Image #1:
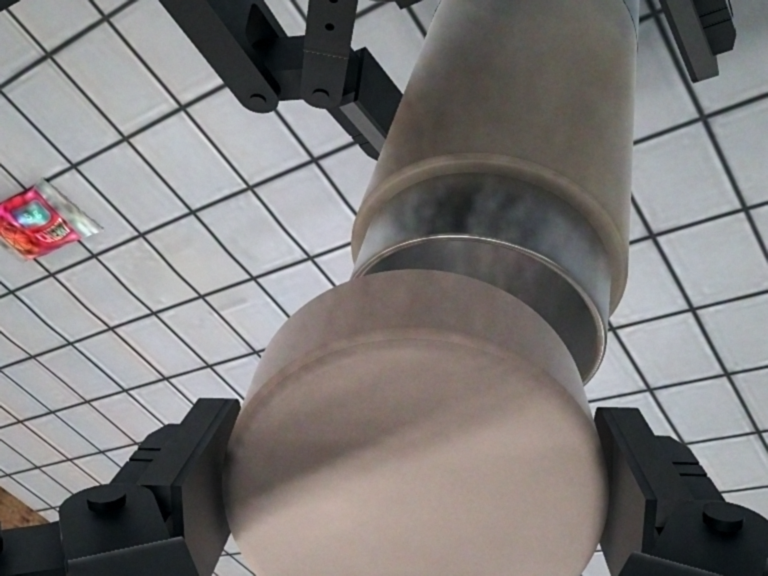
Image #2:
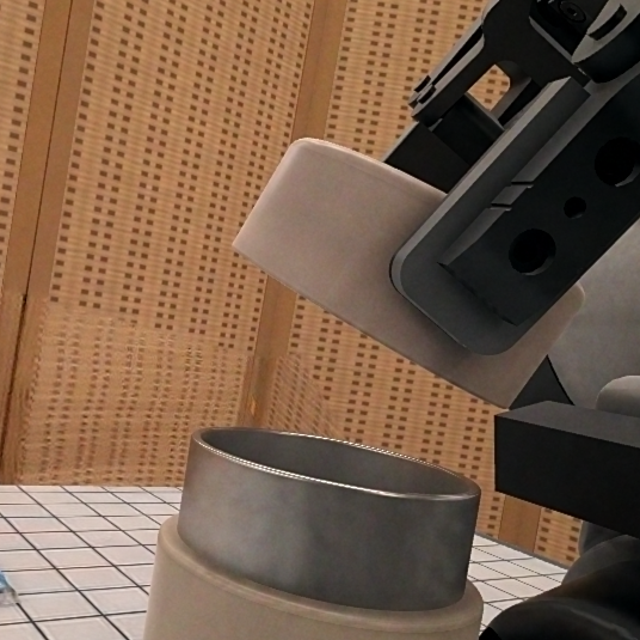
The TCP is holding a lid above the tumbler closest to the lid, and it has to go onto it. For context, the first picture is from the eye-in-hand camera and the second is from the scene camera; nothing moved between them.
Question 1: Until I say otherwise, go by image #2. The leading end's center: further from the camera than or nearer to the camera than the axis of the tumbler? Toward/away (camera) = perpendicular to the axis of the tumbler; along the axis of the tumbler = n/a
further
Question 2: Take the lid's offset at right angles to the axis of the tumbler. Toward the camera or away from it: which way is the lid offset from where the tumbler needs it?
Away
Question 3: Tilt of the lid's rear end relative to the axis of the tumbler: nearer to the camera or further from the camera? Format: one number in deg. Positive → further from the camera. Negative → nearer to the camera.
-5
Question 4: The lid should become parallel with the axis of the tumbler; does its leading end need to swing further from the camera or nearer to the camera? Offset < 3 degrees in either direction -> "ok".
nearer
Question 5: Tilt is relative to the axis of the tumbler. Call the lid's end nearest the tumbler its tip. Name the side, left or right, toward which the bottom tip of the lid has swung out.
left
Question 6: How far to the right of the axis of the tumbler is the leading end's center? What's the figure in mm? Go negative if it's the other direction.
2.2
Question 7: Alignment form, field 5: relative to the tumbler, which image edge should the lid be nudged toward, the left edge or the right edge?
Left edge
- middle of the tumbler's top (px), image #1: (470, 334)
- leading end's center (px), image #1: (416, 422)
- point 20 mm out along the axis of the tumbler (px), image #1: (454, 408)
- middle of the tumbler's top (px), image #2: (329, 455)
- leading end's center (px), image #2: (362, 323)
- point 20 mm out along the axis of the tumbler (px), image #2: (345, 357)
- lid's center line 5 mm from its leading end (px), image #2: (375, 302)
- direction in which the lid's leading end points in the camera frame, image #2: [-0.49, 0.85, 0.22]
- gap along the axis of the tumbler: 27.4 mm
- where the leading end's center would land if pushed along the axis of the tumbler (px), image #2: (341, 452)
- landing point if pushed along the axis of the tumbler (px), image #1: (441, 318)
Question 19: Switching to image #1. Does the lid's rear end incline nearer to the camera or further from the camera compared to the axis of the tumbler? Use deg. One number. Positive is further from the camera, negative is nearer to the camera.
-23
